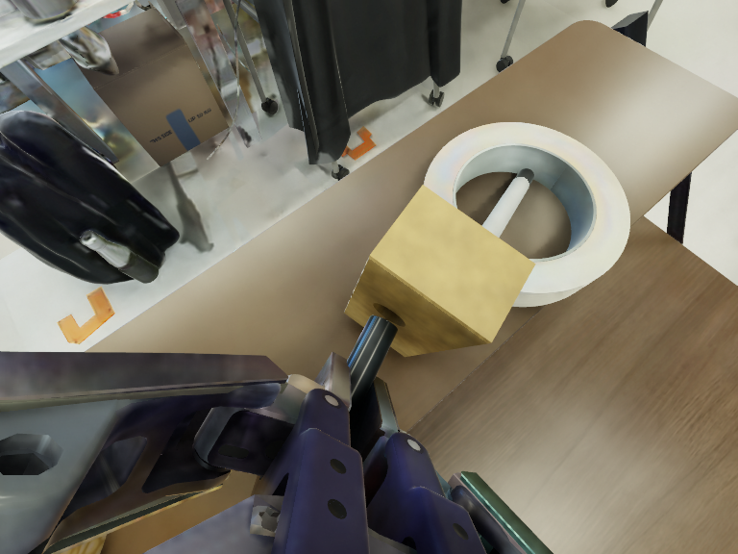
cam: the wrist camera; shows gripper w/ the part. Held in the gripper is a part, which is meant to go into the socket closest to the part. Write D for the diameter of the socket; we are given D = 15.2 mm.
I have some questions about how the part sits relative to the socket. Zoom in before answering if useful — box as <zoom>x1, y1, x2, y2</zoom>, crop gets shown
<zoom>300, 280, 450, 430</zoom>
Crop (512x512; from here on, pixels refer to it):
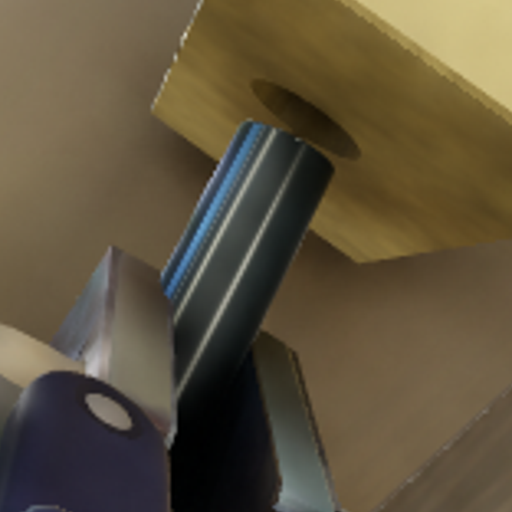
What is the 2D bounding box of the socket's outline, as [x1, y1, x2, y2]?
[250, 79, 361, 159]
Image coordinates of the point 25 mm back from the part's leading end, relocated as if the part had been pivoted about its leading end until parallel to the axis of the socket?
[158, 335]
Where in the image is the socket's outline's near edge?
[314, 105]
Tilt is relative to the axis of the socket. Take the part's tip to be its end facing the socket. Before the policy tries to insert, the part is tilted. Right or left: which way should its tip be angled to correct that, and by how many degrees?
Right, 7.7 degrees
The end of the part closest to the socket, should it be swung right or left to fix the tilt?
It should be swung right.
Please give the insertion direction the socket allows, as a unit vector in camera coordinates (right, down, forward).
[0.57, -0.77, 0.29]
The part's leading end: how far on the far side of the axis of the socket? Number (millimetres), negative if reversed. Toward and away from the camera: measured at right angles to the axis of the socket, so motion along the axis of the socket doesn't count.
-0.1
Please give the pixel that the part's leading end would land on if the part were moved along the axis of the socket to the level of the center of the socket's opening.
[306, 120]
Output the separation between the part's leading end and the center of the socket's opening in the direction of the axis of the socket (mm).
3.7 mm
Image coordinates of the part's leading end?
[288, 146]
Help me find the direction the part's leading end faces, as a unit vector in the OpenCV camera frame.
[0.45, -0.83, 0.34]
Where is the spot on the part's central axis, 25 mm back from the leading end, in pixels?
[185, 352]
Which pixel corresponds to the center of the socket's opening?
[305, 119]
